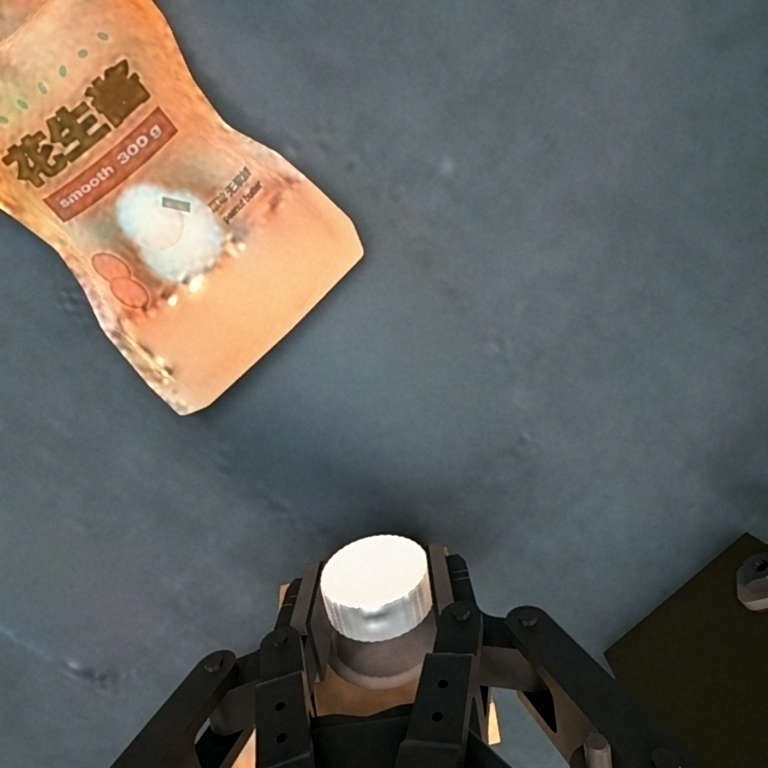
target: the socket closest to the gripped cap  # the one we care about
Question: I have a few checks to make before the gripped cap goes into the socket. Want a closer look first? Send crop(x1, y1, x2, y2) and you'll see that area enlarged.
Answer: crop(290, 490, 550, 750)
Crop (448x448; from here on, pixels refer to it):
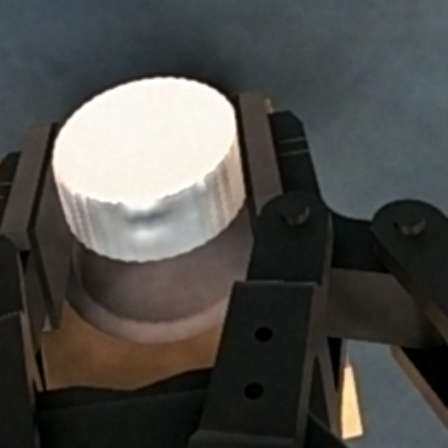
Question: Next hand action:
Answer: Tilt the gripped cap's tail end 2° left and 8° closer to the camera, pivoting on its leading end. Shift the gripped cap 3 mm farther from the camera. Then push it straight in.
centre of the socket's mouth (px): (166, 230)
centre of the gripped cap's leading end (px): (156, 188)
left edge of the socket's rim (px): (73, 262)
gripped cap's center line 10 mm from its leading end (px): (148, 149)
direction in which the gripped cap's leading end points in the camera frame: [0.18, 0.93, 0.32]
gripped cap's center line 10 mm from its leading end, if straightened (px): (147, 154)
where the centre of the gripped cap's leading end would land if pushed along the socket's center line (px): (171, 241)
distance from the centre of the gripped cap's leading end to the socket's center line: 3 mm
